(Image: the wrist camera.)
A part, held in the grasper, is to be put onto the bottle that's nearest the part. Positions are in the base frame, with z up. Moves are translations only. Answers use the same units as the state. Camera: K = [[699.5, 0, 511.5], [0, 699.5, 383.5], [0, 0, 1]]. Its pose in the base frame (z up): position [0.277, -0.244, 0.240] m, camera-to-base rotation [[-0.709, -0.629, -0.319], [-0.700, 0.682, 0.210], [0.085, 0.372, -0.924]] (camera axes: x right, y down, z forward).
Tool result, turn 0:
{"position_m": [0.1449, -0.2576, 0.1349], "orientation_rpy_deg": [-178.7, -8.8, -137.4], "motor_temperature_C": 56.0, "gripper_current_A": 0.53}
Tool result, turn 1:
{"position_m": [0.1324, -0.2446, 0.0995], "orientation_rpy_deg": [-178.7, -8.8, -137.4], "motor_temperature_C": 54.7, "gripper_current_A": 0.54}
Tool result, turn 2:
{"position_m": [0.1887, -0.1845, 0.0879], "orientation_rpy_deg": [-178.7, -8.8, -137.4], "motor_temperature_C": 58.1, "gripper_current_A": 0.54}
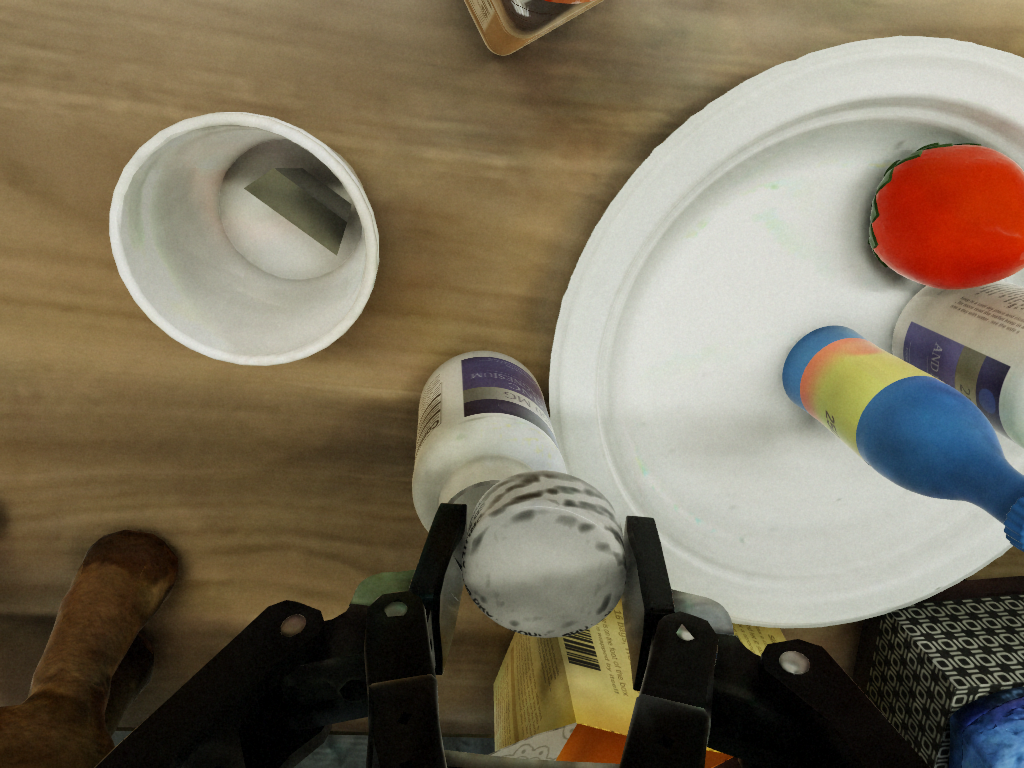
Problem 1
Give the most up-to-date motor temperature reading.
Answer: 58.1 C

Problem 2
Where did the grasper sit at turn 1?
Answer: [0.1324, -0.2446, 0.0995]

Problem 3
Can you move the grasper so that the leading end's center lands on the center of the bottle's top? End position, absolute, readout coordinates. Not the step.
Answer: [0.1953, -0.1734, 0.0812]
